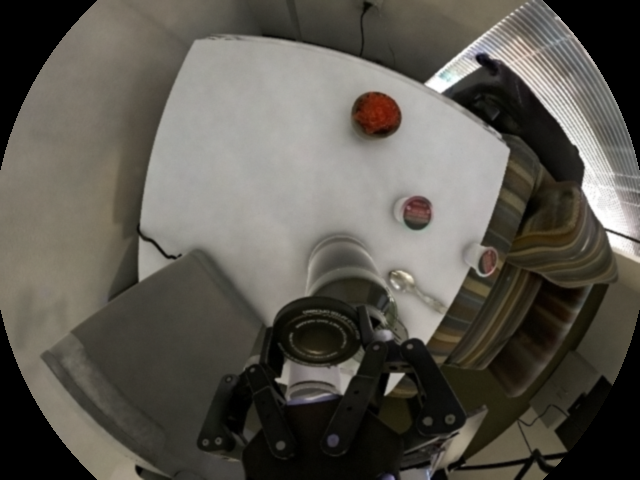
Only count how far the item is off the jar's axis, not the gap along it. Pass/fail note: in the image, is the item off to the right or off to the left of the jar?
Off to the left
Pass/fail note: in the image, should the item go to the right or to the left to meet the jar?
To the right
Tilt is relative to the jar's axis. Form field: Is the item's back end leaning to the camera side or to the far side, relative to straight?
The back end leans 6° to the far side.
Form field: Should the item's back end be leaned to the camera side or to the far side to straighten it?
The back end should be leaned 6° to the camera side.
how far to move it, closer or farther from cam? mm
farther, 18.4 mm
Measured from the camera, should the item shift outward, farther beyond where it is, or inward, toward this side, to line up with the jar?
Outward
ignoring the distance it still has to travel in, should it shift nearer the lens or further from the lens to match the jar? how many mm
further from the lens, 18.4 mm
